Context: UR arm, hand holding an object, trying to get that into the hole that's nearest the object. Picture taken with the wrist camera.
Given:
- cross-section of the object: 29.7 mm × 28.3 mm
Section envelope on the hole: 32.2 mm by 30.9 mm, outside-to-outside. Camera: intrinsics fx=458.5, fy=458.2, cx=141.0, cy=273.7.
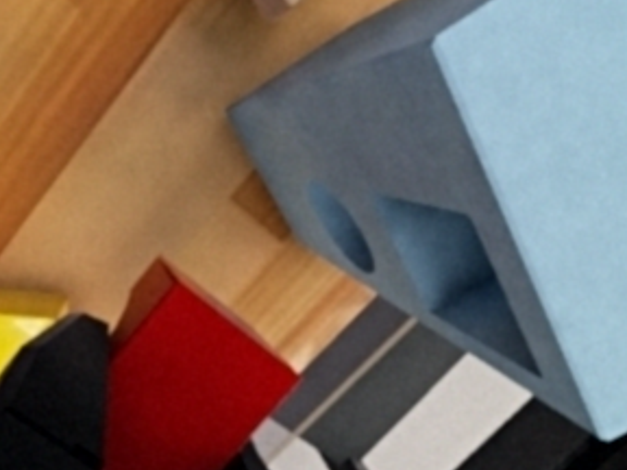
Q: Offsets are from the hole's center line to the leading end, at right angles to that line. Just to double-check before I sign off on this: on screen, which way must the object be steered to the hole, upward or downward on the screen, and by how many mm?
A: Downward, 15.2 mm
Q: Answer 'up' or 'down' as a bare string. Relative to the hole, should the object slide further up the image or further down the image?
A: down
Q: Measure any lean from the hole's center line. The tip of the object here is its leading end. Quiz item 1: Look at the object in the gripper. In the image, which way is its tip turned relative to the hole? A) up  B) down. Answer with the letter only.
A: A
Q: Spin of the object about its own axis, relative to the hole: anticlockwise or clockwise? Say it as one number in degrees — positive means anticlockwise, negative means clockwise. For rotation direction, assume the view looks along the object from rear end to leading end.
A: +1
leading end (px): x=223, y=308
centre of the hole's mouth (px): x=444, y=273
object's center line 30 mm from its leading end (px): x=131, y=417
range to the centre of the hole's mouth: 10.2 cm
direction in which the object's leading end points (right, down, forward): [0.63, -0.77, -0.11]
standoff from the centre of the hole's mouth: 3.80 cm
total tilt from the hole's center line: 19°
